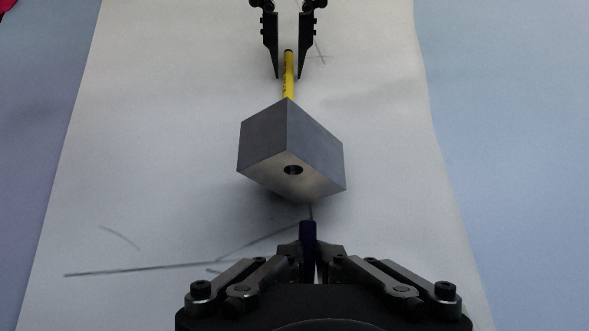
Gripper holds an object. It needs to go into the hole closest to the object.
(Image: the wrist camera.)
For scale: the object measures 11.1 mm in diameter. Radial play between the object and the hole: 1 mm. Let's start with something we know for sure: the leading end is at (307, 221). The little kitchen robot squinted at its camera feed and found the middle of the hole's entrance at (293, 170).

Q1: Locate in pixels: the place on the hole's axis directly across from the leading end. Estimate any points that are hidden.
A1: (293, 218)
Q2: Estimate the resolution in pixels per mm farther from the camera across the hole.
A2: 0.8
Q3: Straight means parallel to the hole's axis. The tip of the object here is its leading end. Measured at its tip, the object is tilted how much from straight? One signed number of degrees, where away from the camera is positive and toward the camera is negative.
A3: -10°
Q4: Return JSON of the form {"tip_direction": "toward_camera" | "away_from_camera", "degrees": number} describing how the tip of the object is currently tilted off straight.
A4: {"tip_direction": "toward_camera", "degrees": 10}
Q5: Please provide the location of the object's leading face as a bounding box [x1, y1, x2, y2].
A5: [298, 219, 316, 223]
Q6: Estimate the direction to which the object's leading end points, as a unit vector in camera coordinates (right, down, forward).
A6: [0.02, -0.93, 0.35]
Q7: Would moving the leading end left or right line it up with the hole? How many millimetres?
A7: left, 8.8 mm
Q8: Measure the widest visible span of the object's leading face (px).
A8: 18 px
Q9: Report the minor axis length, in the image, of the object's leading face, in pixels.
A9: 4 px
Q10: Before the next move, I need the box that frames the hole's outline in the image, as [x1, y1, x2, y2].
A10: [283, 164, 303, 174]
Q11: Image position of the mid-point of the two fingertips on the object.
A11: (307, 243)
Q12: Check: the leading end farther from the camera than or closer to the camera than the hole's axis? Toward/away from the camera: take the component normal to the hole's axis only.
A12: farther
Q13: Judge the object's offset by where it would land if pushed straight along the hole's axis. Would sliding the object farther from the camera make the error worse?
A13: Yes
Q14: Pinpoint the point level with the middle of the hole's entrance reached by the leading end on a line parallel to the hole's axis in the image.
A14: (306, 174)
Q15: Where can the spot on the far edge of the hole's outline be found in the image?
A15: (293, 174)
